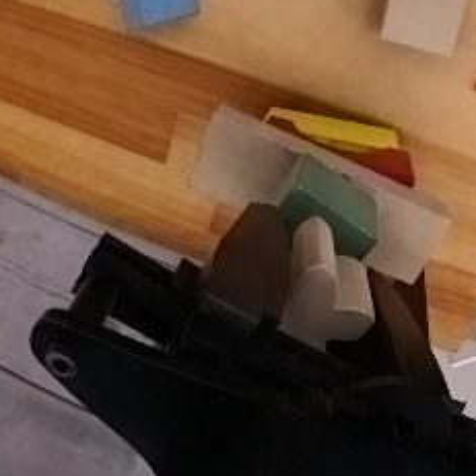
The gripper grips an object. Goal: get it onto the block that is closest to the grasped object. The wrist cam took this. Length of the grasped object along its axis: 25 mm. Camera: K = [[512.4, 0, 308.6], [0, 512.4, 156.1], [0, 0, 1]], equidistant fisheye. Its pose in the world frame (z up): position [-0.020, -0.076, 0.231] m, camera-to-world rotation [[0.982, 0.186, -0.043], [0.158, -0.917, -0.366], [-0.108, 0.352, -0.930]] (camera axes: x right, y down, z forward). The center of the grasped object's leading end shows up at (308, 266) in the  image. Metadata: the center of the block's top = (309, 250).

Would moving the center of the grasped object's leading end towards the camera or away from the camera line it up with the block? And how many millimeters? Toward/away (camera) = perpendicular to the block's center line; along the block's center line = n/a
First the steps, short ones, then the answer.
Leading end at (308, 266), block at (309, 250)
Gap along the axis ≈ 8.6 mm
Pushed straight on, it lands at (311, 250)
Its miss has a component of 0.5 px towards the camera
Scale that way ≈ 2.94 px/mm
Offset = 0.5 / 2.94 = 0.2 mm
Answer: Away, 0.2 mm
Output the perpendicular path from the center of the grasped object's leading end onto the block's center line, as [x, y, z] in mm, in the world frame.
[-0.4, -0.2, 0.0]
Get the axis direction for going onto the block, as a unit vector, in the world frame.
[0.00, 0.00, -1.00]
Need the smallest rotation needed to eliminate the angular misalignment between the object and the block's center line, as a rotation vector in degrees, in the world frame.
[2, -7, 0]
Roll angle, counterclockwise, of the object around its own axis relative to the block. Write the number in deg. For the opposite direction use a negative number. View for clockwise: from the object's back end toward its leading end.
-19
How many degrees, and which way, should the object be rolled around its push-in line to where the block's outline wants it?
19° counterclockwise.
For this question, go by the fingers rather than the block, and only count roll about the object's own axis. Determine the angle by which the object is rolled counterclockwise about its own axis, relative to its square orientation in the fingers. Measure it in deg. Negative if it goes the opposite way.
-19
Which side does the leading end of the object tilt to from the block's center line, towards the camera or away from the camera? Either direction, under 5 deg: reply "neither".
neither
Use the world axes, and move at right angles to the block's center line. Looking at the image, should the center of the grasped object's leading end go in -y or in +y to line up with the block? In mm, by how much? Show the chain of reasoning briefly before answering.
Move right ≈ -0.4 mm, along [1.00, -0.01, 0.00]
Move away from the camera ≈ 0.2 mm, along [-0.01, -1.00, 0.00]
y: -0.4 × -0.01 + 0.2 × -1.0 = -0.2 mm
Answer: -y, 0.2 mm
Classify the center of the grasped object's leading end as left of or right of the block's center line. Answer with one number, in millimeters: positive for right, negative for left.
0.4
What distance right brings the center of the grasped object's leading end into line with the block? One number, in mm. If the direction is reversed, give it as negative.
-0.4
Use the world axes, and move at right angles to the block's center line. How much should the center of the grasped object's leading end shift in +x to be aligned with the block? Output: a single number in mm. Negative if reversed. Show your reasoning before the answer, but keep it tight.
Move right ≈ -0.4 mm, along [1.00, -0.01, 0.00]
Move away from the camera ≈ 0.2 mm, along [-0.01, -1.00, 0.00]
x: -0.4 × 1.0 + 0.2 × -0.01 = -0.4 mm
Answer: -0.4
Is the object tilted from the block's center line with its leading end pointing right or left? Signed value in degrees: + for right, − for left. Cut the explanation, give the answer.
-7
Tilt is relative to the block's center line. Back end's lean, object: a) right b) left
a
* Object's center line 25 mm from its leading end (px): (310, 323)
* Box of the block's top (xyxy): [242, 186, 380, 306]
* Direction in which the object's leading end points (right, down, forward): [-0.02, -0.34, 0.94]
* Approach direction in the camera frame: [0.11, -0.35, 0.93]
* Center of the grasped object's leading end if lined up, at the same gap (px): (306, 266)
